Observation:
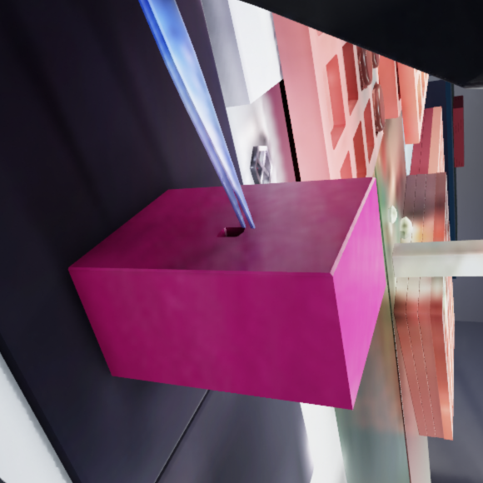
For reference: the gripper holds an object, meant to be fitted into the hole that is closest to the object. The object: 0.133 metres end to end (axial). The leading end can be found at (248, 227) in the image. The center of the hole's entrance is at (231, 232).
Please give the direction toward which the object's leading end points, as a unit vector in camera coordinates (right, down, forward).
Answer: [0.33, 0.80, 0.50]
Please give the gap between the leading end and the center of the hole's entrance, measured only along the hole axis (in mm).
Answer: 1.2
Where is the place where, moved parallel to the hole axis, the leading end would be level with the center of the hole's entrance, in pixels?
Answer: (249, 231)
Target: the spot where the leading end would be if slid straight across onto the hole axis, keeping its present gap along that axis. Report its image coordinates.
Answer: (230, 228)
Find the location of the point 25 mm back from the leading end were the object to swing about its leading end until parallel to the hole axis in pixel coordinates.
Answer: (229, 140)
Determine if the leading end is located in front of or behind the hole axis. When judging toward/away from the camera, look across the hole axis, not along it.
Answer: In front
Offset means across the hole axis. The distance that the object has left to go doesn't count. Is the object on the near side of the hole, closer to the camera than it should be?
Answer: Yes
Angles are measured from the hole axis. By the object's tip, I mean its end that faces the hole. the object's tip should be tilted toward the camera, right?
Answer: yes
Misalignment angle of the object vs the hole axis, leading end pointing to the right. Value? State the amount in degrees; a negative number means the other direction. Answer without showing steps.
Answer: +8
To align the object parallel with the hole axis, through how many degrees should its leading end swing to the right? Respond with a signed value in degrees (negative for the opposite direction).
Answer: -8
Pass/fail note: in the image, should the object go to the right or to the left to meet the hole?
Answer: To the left
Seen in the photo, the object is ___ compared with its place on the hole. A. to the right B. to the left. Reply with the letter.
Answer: A
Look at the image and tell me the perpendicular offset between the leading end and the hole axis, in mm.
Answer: 5.5
